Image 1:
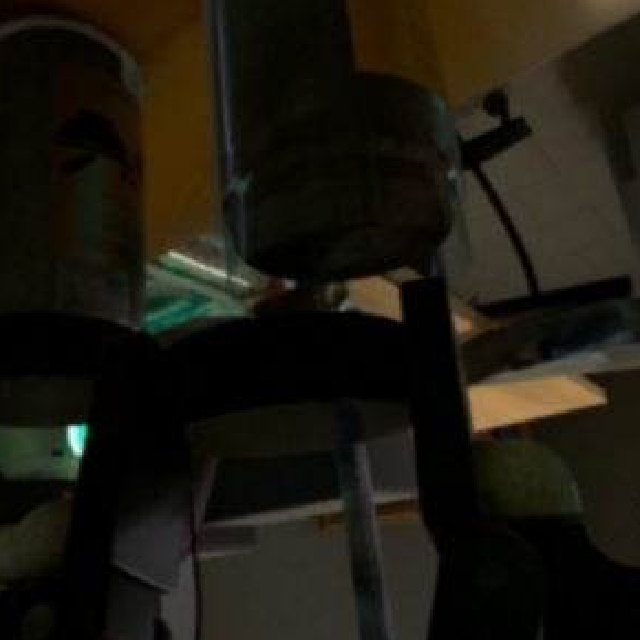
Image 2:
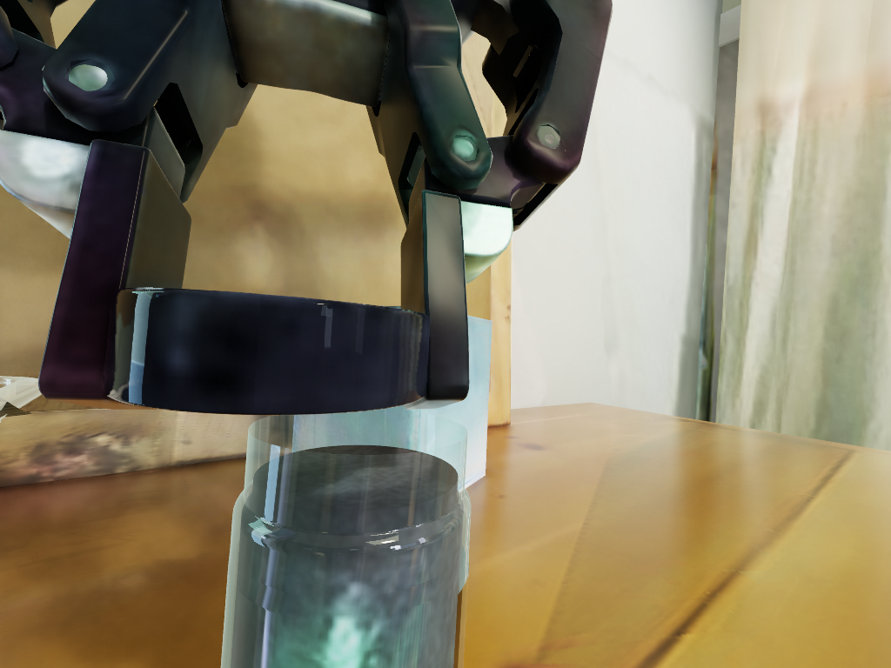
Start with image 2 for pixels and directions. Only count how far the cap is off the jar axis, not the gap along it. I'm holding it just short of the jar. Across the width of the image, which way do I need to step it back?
To the right.
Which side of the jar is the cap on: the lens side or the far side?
the lens side
